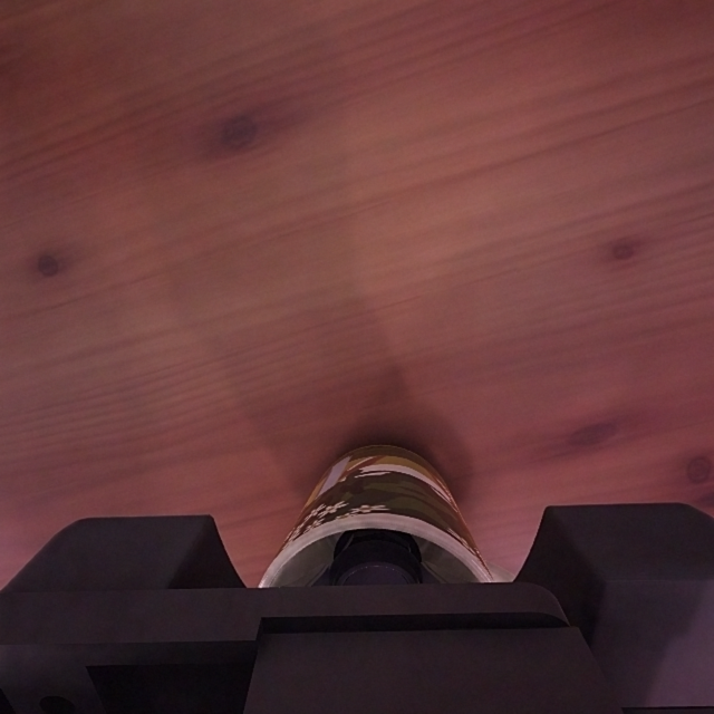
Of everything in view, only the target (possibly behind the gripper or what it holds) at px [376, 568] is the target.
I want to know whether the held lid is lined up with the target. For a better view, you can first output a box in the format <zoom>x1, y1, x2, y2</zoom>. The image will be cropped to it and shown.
<zoom>280, 470, 450, 640</zoom>
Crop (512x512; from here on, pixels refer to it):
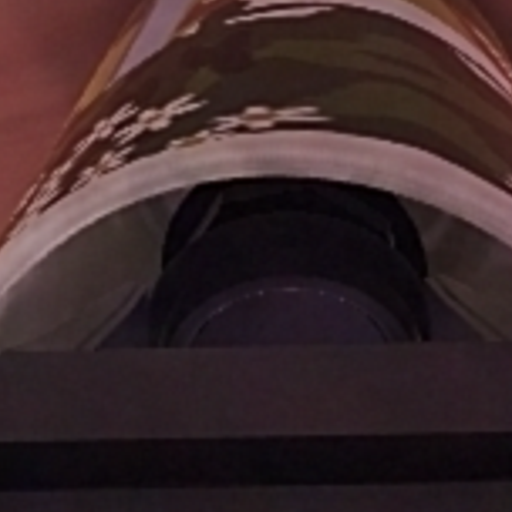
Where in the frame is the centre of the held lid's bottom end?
(288, 328)
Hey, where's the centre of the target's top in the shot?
(291, 295)
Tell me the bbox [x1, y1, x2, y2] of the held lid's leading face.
[144, 210, 431, 438]
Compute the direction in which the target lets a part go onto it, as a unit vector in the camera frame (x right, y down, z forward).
[0.09, -0.12, 0.99]
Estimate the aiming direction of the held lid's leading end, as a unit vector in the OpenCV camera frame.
[0.01, -0.27, 0.96]
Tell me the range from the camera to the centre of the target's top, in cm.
16.8 cm
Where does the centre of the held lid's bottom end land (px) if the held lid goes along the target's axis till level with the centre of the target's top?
(289, 302)
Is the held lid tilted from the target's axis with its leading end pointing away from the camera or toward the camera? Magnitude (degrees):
Toward, 9°
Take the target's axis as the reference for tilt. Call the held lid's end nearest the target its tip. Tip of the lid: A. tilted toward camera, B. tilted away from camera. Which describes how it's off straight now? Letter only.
A
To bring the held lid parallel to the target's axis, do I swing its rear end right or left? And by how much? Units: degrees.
Left, 5°
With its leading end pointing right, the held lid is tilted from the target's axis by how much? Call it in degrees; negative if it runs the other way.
-5
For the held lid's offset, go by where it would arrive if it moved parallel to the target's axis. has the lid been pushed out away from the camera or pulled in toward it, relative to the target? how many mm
pushed out away from the camera, 1 mm
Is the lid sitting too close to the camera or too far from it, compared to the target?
Too far
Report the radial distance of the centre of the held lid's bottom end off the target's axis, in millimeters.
1 mm
